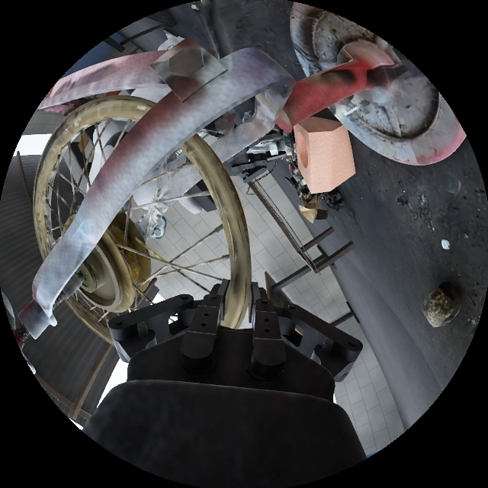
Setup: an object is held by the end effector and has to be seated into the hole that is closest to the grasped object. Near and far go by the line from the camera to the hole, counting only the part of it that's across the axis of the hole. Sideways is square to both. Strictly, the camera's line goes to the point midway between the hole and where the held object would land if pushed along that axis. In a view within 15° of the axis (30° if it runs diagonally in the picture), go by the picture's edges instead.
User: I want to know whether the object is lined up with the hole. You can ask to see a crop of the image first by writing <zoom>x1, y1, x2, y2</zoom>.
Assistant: <zoom>220, 100, 330, 210</zoom>
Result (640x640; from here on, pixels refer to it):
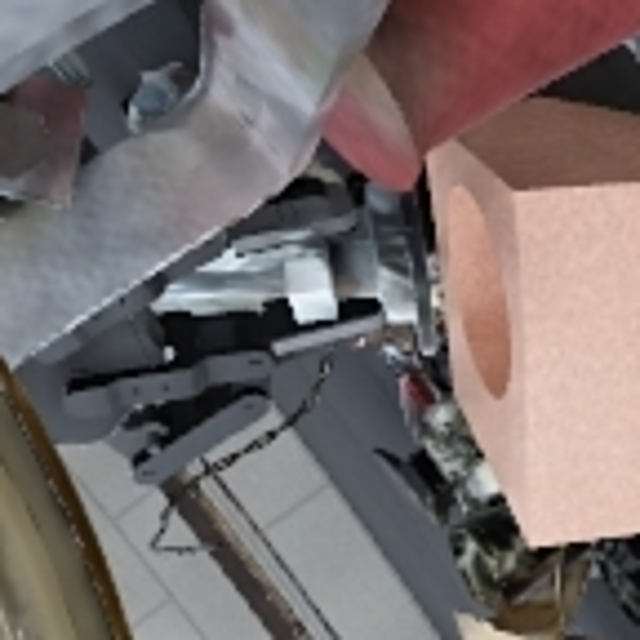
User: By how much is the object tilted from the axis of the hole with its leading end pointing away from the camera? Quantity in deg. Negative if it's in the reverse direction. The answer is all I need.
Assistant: -8
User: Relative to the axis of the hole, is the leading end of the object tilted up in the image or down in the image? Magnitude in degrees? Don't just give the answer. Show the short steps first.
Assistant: Leading end at x=421, y=247
30 mm back along its center line: x=326, y=256
If it were straight, that would be at x=327, y=261
The difference has a component of 5.0 px up in the image
At about 3.08 px/mm, that's 5.0 / 3.08 = 1.6 mm
Its tail end leans asin(1.6 / 30) = 3° that way, so its leading end points down in the image
Answer: Down, 3°
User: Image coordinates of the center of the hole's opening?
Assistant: x=477, y=292
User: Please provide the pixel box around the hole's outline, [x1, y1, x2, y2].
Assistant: [447, 185, 511, 399]
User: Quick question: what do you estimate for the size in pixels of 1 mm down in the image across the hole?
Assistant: 2.9
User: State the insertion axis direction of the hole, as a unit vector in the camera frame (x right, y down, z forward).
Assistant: [0.97, -0.16, -0.21]
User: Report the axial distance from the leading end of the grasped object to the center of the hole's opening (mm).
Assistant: 18.7 mm
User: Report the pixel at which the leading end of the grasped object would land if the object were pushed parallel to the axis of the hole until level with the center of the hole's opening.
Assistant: x=478, y=240
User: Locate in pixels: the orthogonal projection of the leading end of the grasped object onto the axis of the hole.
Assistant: x=423, y=299
